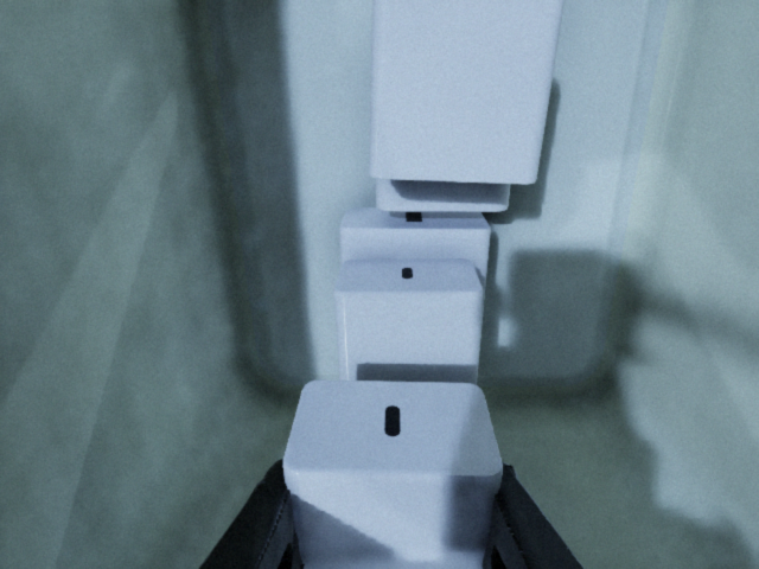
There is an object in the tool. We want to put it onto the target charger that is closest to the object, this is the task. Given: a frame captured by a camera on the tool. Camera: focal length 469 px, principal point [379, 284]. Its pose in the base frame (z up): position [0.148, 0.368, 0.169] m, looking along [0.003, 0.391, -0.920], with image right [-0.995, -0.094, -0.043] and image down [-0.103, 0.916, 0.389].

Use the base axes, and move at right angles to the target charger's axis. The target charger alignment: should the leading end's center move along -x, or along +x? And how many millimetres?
-x, 3.1 mm
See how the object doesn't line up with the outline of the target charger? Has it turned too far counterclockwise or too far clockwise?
clockwise
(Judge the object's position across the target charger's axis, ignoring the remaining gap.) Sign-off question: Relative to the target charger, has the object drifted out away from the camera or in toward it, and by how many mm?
Out away from the camera, 9.8 mm
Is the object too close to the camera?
No.
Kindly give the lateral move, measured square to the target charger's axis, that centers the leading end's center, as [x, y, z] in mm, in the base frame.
[-3.1, -10.2, 0.0]
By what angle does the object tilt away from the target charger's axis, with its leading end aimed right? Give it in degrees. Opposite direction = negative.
-1
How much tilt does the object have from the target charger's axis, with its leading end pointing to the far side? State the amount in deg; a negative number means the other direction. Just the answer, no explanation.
-3
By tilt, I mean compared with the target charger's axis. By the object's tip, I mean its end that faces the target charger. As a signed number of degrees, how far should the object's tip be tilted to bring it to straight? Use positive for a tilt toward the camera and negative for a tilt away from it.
-3°
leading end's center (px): [391, 450]
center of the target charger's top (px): [407, 361]
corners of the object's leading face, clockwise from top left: [307, 377], [478, 381], [463, 511], [317, 508]
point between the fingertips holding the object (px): [391, 481]
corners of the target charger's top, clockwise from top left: [335, 291], [481, 291], [472, 424], [343, 423]
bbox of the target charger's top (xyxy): [335, 291, 481, 424]
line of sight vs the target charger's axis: 32 deg
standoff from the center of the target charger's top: 23.8 mm
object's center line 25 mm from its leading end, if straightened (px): [388, 543]
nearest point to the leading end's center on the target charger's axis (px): [409, 417]
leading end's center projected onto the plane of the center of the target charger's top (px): [392, 390]
